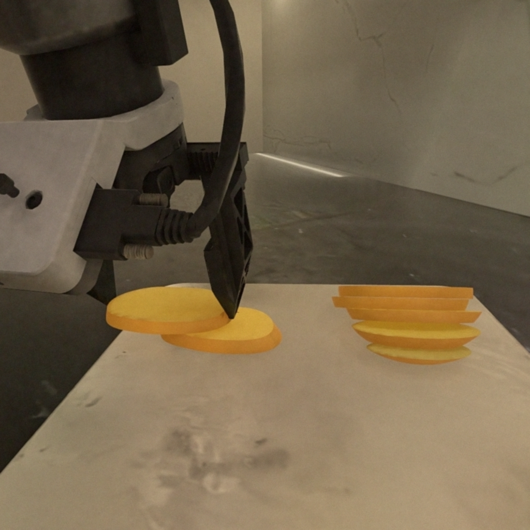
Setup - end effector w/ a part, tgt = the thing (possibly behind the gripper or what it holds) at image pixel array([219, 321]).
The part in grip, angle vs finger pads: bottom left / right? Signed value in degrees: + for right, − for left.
0
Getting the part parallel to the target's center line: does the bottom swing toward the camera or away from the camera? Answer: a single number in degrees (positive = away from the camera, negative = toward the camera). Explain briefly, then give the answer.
Bottom at [170, 313]
10 mm back along its center line: [169, 296]
If it were straight, that would be at [169, 296]
The difference has a component of 0.1 px toward the camera
At about 0.63 px/mm, that's 0.1 / 0.63 = 0.2 mm
Its tail end leans asin(0.2 / 10) = 1° that way, so its bottom points away from the camera
Final answer: -1
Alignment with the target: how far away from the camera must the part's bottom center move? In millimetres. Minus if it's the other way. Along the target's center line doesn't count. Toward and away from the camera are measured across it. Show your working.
Bottom at [170, 313], target at [219, 321]
Gap along the axis ≈ 1.1 mm
Pushed straight on, it lands at [171, 315]
Its miss has a component of 9.6 px away from the camera
Scale that way ≈ 0.71 px/mm
Offset = 9.6 / 0.71 = 13.5 mm
Final answer: -13.5
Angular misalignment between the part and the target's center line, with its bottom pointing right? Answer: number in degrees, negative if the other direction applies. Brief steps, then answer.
Bottom at [170, 313]
10 mm back along its center line: [169, 296]
If it were straight, that would be at [169, 296]
The difference has a component of 0.4 px left
At about 1.87 px/mm, that's 0.4 / 1.87 = 0.2 mm
Its tail end leans asin(0.2 / 10) = 1° that way, so its bottom points right
Final answer: +1
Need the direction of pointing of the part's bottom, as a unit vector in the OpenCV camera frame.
[0.03, 0.95, 0.31]
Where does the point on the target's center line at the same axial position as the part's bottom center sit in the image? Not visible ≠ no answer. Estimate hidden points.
[219, 319]
